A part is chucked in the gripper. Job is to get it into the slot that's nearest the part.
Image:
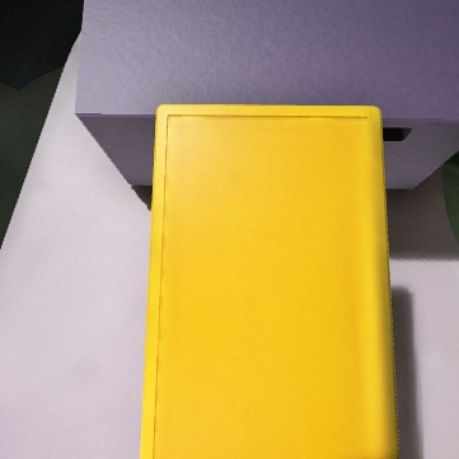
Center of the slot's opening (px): (302, 133)
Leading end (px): (267, 105)
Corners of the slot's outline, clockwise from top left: (194, 124), (414, 127), (403, 141), (197, 138)
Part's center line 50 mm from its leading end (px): (267, 414)
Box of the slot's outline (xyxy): [194, 124, 414, 141]
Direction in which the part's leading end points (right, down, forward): [0.01, -0.97, 0.25]
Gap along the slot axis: 2.0 mm
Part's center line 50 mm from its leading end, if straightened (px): (266, 415)
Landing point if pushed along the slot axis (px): (267, 94)
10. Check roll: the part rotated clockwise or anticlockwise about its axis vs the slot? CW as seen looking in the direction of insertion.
Anticlockwise
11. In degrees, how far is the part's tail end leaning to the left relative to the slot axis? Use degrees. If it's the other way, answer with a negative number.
0
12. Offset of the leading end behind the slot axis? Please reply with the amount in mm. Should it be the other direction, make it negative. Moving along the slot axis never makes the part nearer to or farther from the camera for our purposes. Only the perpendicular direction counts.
-22.4
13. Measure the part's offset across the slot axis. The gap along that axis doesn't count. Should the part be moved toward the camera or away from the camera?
away from the camera
